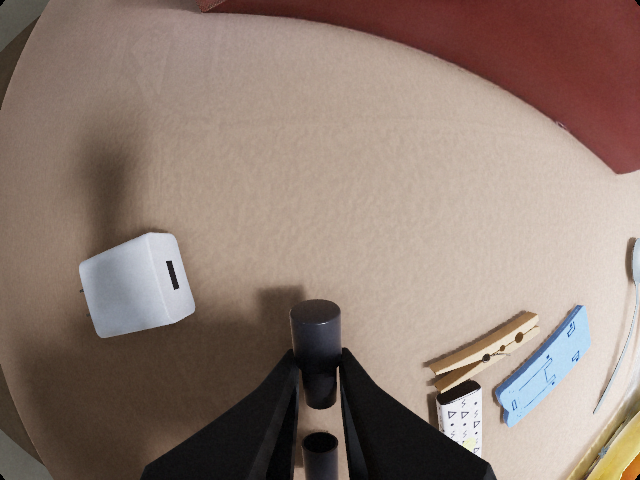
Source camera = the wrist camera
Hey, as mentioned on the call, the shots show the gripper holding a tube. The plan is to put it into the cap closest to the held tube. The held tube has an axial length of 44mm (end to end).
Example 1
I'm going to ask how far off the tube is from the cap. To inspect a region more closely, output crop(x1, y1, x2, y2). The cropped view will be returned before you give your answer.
crop(210, 210, 480, 480)
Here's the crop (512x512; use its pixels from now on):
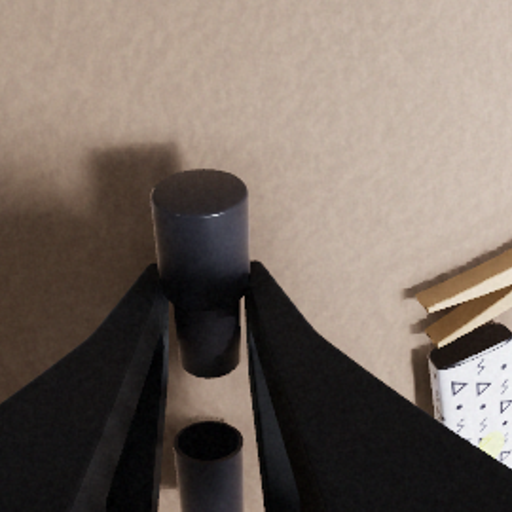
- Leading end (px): [210, 356]
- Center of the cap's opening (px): [208, 440]
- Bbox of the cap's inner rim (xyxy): [177, 422, 239, 460]
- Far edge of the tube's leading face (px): [208, 335]
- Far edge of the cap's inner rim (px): [207, 422]
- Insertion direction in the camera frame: [0.04, 1.00, -0.01]
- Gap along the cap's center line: 30.4 mm
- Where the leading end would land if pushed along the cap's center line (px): [214, 451]
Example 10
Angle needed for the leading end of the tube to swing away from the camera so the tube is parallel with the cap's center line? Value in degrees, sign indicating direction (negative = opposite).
-14
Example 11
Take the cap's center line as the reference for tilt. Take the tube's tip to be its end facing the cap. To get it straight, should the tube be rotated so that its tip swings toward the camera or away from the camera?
Toward the camera
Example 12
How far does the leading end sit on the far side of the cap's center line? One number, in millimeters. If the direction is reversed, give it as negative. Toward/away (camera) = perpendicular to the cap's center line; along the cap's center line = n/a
-4.5
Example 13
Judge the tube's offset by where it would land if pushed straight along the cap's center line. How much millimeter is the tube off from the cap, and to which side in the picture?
1.4 mm to the right
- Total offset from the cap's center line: 4.7 mm
